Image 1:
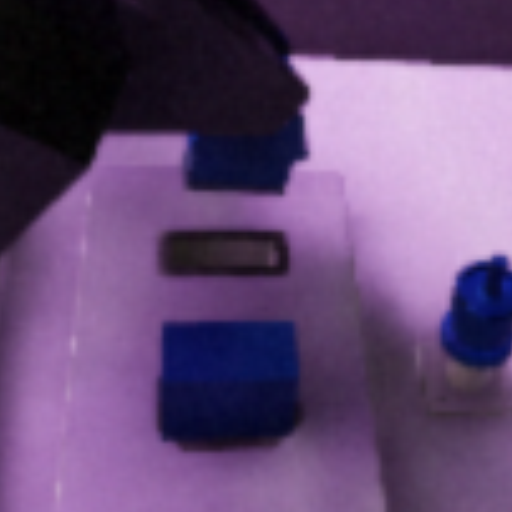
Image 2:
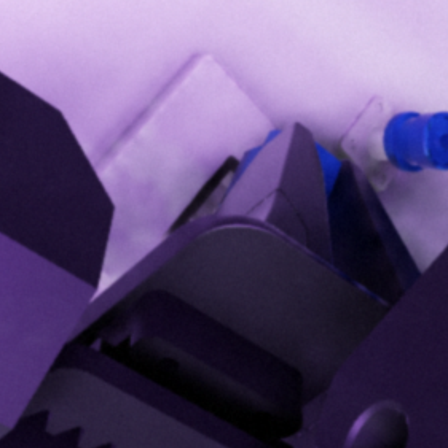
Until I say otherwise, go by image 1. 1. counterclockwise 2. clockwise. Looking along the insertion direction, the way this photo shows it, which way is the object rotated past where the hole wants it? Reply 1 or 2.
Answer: 1
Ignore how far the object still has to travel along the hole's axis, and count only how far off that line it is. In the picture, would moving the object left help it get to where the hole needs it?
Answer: Yes
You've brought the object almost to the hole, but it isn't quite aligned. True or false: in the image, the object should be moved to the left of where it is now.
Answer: True
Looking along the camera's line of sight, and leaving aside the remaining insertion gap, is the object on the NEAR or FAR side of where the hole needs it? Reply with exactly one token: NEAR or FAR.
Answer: FAR
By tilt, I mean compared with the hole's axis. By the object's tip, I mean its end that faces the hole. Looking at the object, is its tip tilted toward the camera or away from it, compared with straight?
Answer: toward
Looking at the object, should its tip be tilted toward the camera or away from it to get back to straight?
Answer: away
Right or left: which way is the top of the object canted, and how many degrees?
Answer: Right, 11.0 degrees
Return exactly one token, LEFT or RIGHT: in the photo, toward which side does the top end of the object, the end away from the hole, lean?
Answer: RIGHT
